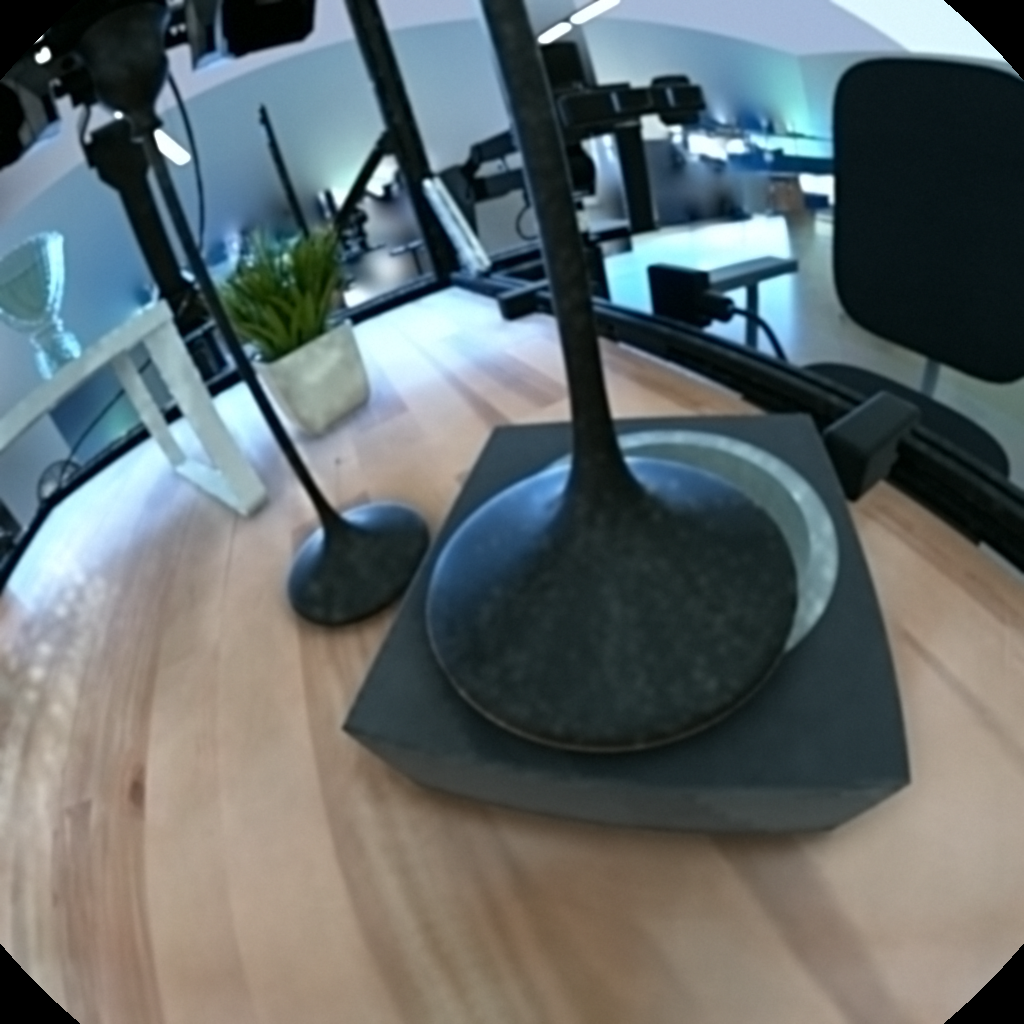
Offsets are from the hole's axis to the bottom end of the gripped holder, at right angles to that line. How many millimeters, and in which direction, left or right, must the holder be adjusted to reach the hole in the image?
11.8 mm, right
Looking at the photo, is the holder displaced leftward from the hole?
Yes
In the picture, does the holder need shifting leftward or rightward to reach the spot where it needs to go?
It needs shifting rightward.
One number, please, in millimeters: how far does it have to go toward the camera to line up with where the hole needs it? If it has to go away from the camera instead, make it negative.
-23.8 mm
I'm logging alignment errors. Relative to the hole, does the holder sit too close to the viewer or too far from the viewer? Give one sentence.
It sits too close to the viewer.
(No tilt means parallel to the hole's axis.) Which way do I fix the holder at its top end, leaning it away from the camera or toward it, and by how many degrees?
Toward the camera, 3°
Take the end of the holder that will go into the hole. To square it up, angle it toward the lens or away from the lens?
Away from the lens
